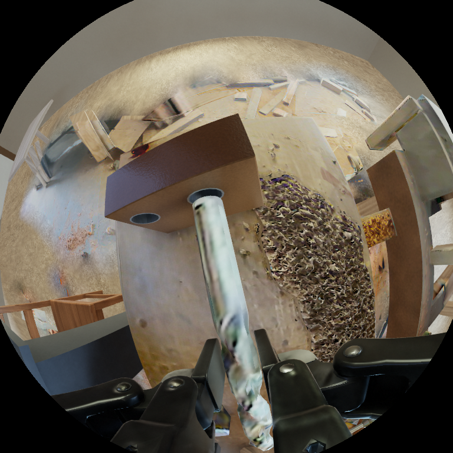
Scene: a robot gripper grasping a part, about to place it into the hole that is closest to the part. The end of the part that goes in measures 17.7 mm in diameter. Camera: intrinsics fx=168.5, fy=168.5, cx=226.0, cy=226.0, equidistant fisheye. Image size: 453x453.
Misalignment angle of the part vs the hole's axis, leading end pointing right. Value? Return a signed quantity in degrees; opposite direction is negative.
0

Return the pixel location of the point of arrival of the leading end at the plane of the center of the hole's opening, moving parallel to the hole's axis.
(206, 196)

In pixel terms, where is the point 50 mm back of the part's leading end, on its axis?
(224, 291)

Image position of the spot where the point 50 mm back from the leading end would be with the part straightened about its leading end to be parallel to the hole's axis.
(225, 290)

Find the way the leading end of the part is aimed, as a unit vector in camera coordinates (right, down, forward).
[-0.21, -0.91, 0.36]

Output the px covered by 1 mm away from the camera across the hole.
0.7

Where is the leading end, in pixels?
(207, 204)

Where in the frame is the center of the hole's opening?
(205, 197)

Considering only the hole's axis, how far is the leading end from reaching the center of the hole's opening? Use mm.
5 mm

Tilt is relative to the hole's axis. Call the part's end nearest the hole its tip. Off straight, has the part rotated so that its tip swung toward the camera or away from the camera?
Away from the camera

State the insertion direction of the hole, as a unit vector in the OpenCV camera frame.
[-0.21, -0.95, 0.22]
